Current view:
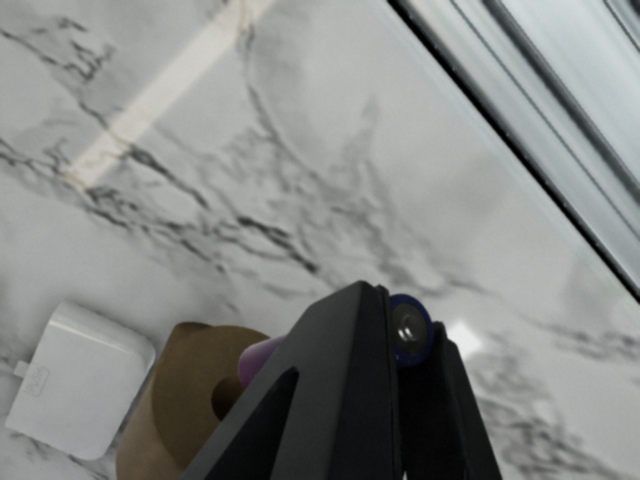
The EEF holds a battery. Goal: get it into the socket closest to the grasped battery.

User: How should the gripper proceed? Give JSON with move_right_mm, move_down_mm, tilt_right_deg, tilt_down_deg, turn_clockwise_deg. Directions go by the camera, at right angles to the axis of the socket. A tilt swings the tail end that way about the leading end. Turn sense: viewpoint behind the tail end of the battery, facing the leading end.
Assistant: {"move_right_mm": 1.7, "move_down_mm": -1.2, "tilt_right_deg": -11, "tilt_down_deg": -13, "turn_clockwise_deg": 0}
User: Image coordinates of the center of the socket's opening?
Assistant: [237, 401]
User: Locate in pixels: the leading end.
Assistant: [259, 370]
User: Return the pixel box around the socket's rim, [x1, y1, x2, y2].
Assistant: [211, 376, 263, 429]
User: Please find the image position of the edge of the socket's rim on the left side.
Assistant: [211, 397]
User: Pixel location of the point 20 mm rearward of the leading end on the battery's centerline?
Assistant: [316, 354]
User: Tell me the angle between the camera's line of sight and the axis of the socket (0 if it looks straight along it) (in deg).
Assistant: 27
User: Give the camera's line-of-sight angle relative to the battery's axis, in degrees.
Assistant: 30
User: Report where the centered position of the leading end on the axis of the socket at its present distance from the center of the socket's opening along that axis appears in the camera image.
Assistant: [268, 366]
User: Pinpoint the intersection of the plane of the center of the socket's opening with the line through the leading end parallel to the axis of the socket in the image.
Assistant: [230, 405]
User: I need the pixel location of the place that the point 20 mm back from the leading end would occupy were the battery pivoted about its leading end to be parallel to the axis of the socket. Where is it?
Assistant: [298, 323]
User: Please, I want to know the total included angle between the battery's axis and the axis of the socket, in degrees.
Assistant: 17
